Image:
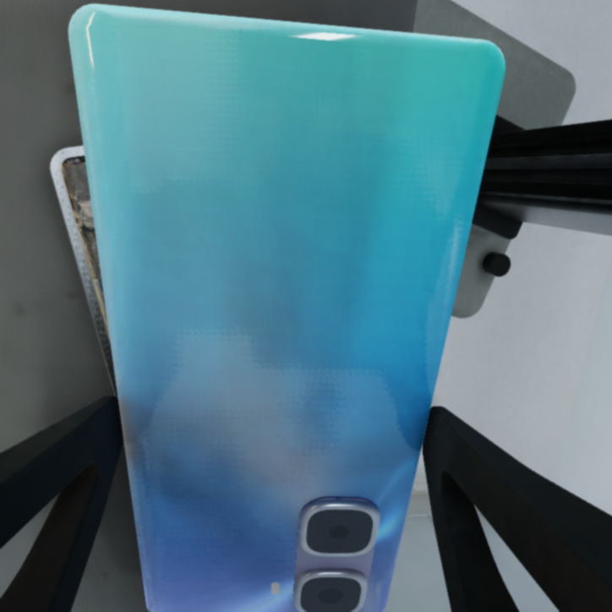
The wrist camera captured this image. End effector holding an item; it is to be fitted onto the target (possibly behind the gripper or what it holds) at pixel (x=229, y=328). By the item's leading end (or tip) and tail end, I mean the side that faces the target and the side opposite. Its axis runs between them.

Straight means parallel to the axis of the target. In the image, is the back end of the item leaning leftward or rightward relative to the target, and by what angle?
Leftward, 13.7°
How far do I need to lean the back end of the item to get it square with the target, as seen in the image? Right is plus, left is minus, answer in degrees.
13.7°
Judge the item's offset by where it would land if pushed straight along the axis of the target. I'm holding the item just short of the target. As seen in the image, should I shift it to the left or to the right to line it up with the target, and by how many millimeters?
To the left, 6.6 mm
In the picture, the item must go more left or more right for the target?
More left
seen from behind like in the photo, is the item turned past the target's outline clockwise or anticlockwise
clockwise
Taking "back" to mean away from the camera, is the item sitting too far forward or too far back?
too far back
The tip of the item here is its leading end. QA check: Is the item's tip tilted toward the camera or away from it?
The tip is tilted 10.5° toward the camera.
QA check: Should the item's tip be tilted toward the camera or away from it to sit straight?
The tip should be tilted 10.5° away from the camera.
